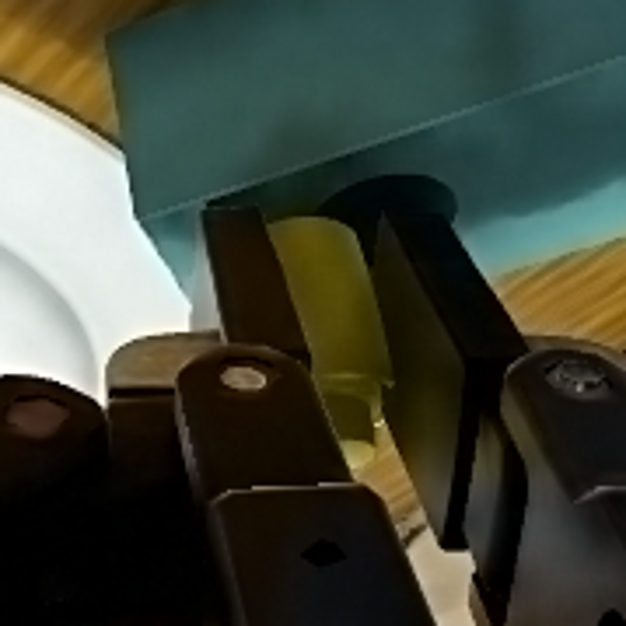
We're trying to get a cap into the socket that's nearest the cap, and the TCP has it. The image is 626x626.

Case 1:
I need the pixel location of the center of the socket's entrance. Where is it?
x=381, y=222

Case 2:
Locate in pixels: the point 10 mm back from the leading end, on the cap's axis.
x=307, y=322

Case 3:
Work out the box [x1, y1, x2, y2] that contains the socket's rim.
[305, 173, 457, 267]

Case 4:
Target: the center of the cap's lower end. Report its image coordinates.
x=294, y=250

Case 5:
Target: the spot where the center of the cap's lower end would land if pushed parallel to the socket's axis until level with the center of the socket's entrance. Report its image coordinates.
x=289, y=231

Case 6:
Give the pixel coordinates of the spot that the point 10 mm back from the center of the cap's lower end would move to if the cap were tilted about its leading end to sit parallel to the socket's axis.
x=311, y=319

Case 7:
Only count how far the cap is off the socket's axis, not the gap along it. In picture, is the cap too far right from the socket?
No

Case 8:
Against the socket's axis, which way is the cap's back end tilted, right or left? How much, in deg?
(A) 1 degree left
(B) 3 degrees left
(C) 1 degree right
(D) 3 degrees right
B

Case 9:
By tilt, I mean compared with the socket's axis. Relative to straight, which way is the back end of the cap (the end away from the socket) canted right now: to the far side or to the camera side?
Far side

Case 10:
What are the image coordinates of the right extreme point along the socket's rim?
x=457, y=202

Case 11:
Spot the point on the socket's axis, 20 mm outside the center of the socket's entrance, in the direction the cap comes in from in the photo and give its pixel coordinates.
x=422, y=361

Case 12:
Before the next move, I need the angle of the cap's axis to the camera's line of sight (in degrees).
59 degrees

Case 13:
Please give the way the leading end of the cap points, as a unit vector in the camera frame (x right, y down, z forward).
[-0.08, -0.84, 0.53]
